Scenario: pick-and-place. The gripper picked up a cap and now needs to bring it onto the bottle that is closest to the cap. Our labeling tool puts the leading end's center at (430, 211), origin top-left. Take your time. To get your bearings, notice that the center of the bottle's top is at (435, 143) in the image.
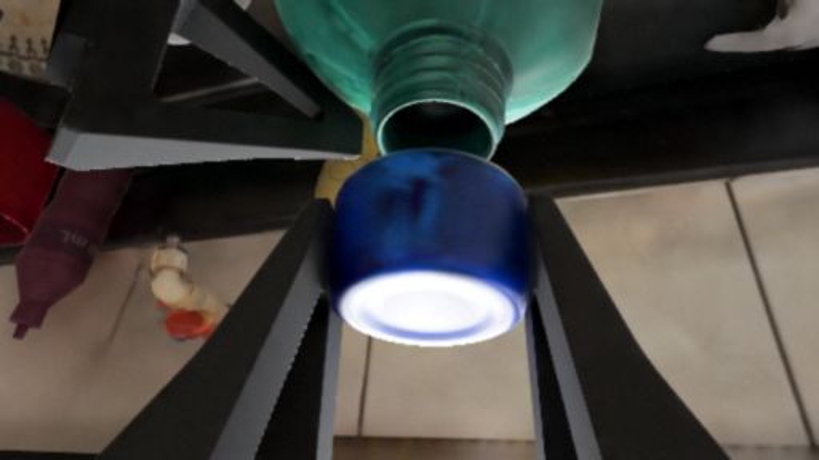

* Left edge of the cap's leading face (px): (336, 207)
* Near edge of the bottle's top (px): (438, 96)
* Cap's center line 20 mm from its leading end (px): (426, 312)
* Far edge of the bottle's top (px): (433, 180)
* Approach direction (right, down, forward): [0.08, -0.85, 0.52]
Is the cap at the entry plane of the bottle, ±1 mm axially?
No
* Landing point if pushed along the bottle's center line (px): (436, 119)
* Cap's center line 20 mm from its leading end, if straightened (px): (424, 313)
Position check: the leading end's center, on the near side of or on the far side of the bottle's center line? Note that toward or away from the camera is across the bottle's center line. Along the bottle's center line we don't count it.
Near side
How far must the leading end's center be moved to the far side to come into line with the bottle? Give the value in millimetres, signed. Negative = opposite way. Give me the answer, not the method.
7.4
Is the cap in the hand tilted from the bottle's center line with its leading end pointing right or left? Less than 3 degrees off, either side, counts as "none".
none
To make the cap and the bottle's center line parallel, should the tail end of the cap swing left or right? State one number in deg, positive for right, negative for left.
-1
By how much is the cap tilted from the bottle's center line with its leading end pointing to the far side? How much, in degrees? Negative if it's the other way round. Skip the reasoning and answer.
2
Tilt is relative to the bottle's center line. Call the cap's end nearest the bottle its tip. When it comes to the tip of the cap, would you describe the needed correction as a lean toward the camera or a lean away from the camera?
Toward
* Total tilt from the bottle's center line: 2 degrees
